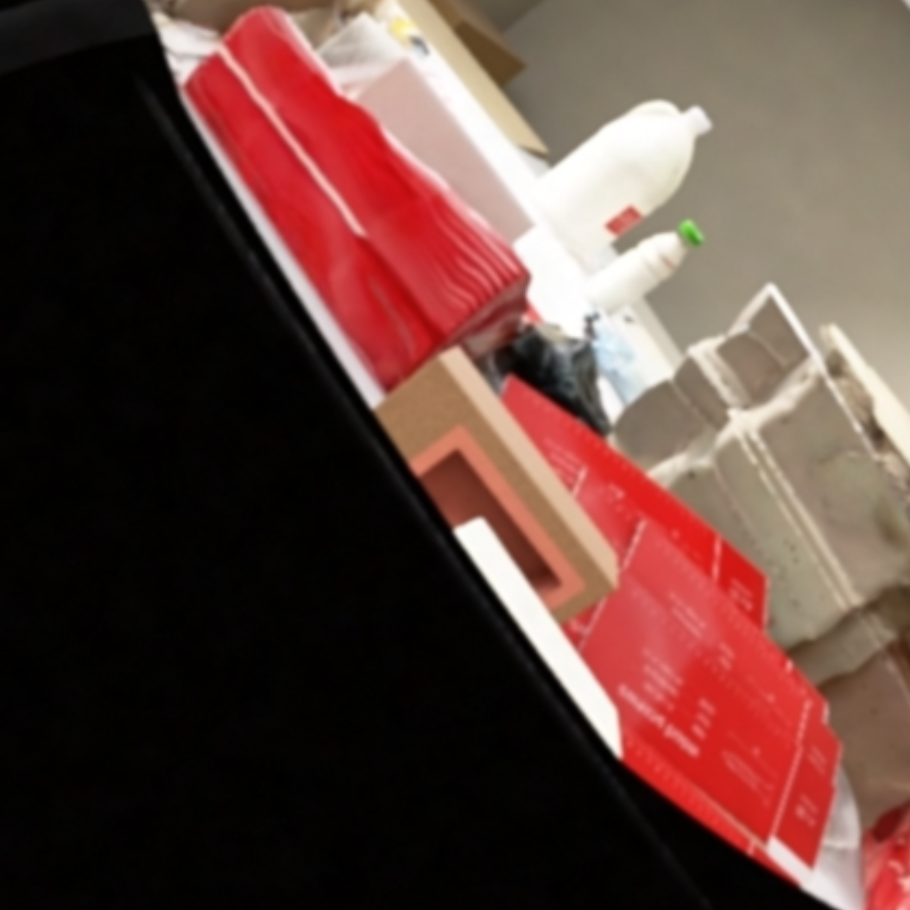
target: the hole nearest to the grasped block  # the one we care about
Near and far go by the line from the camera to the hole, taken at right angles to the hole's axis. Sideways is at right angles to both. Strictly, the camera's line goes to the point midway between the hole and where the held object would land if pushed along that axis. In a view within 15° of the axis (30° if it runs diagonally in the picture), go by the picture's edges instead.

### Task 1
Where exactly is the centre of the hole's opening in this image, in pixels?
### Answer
x=437, y=568
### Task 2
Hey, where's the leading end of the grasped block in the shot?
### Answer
x=443, y=686
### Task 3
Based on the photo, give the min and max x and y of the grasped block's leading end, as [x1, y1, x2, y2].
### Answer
[280, 516, 617, 834]
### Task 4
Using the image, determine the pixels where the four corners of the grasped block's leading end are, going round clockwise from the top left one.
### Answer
x=280, y=654, x=481, y=516, x=617, y=712, x=410, y=834
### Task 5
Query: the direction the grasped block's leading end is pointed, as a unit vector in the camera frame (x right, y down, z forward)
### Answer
[0.09, 0.00, 1.00]
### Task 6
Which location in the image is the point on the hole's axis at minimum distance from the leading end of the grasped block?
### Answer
x=372, y=683
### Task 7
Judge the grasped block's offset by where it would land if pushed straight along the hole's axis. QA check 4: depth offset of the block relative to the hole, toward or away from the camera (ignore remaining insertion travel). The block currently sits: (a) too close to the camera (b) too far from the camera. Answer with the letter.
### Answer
a
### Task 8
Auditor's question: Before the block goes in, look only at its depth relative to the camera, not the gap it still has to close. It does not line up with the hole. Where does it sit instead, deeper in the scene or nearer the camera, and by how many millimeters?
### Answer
Nearer the camera, 11.0 mm
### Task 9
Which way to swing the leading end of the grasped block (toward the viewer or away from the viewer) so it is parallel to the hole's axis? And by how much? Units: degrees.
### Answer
toward, 13 degrees
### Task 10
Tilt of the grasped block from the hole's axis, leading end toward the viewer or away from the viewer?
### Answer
away
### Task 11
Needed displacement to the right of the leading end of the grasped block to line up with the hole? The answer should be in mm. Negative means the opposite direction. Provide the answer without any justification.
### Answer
-21.2
